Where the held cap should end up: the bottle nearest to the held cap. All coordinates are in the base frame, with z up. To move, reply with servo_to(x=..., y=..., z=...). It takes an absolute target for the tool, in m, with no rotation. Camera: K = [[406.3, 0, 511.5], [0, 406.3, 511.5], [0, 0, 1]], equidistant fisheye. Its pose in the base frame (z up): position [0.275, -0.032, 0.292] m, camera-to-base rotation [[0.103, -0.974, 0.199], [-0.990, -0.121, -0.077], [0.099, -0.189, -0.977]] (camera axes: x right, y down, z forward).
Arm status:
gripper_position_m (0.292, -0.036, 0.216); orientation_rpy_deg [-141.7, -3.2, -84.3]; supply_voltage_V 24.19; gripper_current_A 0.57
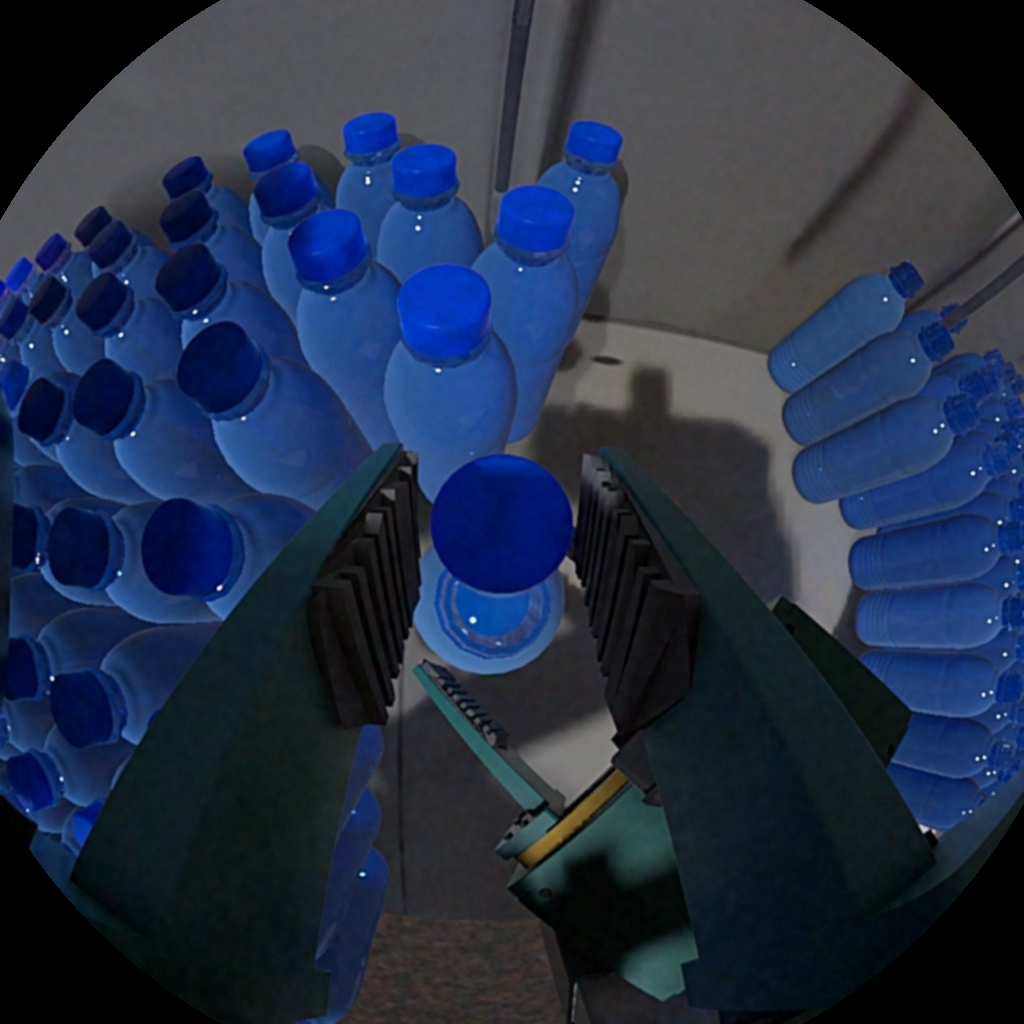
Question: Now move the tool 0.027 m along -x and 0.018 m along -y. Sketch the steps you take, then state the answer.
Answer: Now at (0.292, -0.036, 0.216)
Move by (-0.027, -0.018, 0.000)
x: 0.292 - 0.027 = 0.265
y: -0.036 - 0.018 = -0.054
z: 0.216 + 0.000 = 0.216
Answer: servo_to(x=0.265, y=-0.054, z=0.216)
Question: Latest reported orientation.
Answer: [-141.7, -3.2, -84.3]
